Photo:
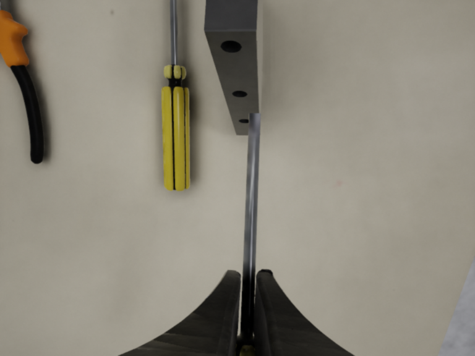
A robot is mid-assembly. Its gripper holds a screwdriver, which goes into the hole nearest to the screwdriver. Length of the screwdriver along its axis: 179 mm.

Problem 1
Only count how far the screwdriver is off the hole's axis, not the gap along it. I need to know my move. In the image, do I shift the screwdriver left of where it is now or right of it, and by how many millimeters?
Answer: Left of it, 6.9 mm
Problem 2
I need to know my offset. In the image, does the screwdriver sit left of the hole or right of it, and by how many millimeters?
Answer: Right of it, 6.9 mm
